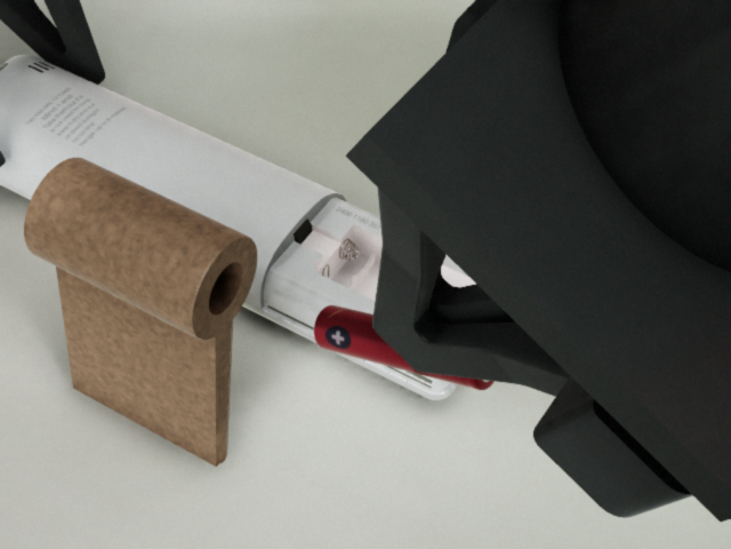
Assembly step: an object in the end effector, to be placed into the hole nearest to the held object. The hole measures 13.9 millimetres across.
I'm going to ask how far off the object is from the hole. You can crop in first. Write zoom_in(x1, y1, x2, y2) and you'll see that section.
zoom_in(70, 120, 420, 470)
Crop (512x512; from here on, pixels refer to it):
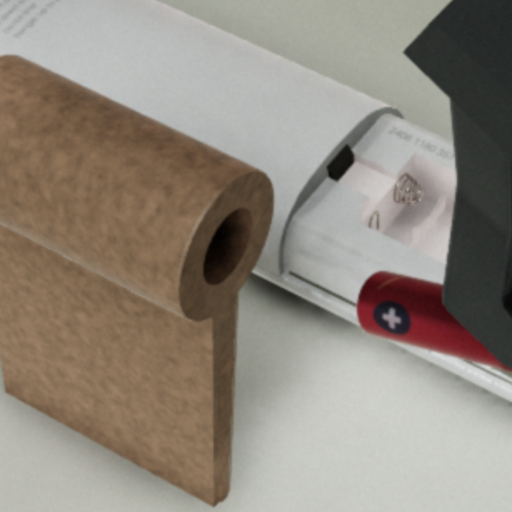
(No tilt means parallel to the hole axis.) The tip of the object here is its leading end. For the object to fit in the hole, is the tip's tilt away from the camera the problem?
Yes
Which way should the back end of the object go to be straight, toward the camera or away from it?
Away from the camera, by 19°.
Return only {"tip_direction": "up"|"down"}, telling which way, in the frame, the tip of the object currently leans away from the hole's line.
{"tip_direction": "down"}
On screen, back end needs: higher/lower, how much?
Lower, 9°
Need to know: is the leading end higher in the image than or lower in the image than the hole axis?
Higher
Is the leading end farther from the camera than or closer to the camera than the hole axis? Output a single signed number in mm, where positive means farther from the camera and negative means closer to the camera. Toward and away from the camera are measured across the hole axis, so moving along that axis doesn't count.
-8.2
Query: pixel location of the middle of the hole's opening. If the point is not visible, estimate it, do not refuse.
[228, 246]
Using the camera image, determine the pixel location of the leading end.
[370, 301]
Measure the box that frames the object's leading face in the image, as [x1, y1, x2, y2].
[349, 269, 390, 332]
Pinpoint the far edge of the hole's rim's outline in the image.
[243, 254]
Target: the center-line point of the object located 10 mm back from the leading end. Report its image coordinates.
[420, 313]
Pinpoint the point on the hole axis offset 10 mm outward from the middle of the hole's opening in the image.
[278, 271]
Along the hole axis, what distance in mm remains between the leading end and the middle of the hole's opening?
29.4 mm
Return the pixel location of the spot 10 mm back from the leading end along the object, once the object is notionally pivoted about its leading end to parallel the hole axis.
[425, 328]
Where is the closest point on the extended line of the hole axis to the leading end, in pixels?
[379, 321]
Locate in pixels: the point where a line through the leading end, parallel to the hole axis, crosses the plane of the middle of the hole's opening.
[214, 224]
